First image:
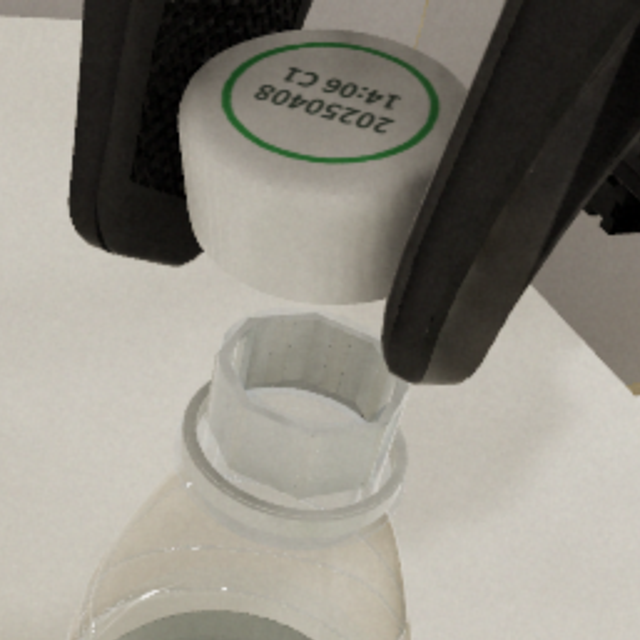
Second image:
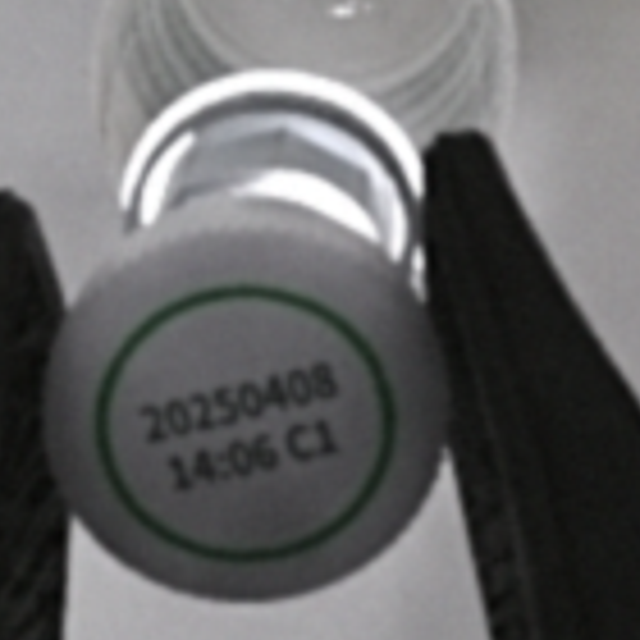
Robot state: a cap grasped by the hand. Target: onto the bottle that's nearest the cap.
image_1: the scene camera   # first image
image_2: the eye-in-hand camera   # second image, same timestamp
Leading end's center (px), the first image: (331, 212)
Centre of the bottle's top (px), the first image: (316, 365)
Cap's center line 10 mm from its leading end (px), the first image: (331, 135)
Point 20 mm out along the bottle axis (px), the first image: (348, 235)
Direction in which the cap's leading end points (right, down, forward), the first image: [-0.09, 0.63, 0.77]
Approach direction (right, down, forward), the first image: [-0.27, 0.71, 0.65]
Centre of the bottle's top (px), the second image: (261, 287)
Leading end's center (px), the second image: (248, 374)
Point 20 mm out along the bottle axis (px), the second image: (241, 387)
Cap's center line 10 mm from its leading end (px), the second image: (246, 410)
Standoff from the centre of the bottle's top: 23.6 mm
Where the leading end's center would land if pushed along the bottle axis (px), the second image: (270, 257)
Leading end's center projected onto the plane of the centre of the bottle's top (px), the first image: (294, 372)
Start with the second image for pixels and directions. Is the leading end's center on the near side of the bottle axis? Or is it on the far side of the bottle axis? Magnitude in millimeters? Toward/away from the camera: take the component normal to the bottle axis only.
3.4 mm to the near side
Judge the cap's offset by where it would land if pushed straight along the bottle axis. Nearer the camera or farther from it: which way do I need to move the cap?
Farther from it.
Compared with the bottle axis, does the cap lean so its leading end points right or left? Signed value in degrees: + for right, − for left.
-2
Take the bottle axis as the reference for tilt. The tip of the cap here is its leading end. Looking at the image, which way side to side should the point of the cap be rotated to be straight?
Right
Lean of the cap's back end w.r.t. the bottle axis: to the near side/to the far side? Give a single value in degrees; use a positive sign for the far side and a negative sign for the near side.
-13
